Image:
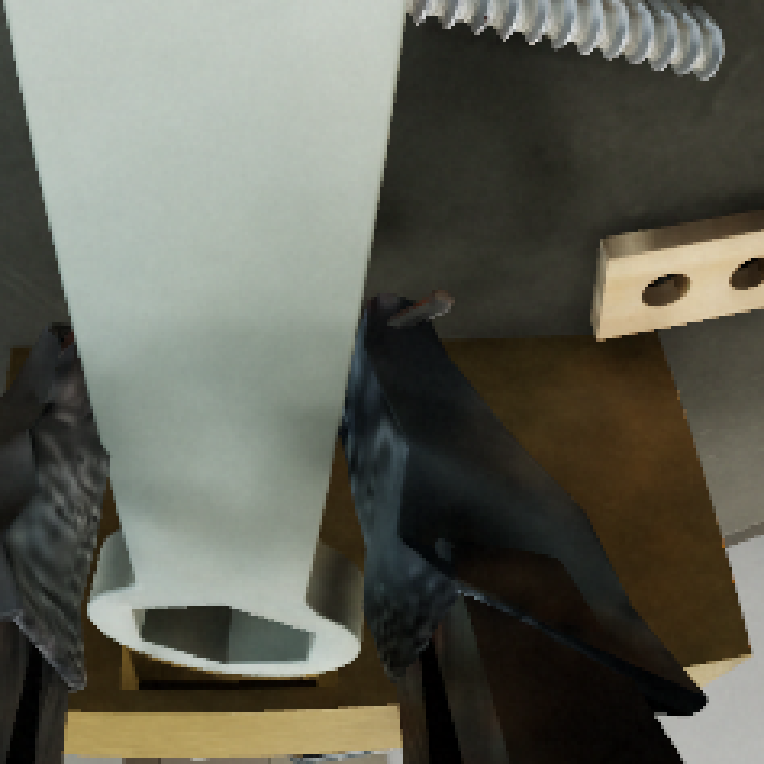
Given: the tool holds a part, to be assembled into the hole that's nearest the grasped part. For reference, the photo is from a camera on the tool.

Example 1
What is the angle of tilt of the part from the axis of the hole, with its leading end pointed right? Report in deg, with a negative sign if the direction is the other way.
+1

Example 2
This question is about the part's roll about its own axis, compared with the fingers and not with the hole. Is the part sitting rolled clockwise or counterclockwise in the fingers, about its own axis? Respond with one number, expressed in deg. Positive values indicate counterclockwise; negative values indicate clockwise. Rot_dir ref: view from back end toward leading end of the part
-8

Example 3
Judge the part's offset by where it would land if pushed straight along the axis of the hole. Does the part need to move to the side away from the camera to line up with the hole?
Yes

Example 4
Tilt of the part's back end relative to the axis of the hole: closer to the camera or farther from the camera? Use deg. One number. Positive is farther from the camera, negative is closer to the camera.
0

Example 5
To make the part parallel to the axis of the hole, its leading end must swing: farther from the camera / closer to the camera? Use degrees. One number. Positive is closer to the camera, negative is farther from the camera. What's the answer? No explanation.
0

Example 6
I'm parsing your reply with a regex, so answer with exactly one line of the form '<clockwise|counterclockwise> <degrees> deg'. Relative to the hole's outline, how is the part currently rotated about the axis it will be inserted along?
clockwise 10 deg

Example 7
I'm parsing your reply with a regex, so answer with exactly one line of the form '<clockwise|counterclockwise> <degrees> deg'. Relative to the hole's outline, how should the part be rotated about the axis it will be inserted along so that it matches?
counterclockwise 10 deg
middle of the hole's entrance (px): (230, 661)
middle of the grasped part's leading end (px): (229, 644)
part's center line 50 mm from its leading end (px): (224, 510)
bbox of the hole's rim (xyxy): [121, 630, 339, 689]
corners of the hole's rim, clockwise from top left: (123, 634), (335, 630), (339, 685), (121, 689)
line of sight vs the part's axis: 17°
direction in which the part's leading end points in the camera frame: [0.03, 0.65, 0.76]
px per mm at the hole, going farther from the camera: 5.3
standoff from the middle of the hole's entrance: 19 mm
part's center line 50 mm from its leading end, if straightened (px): (234, 512)
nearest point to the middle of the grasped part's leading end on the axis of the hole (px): (231, 629)
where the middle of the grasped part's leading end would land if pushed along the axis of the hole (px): (227, 674)
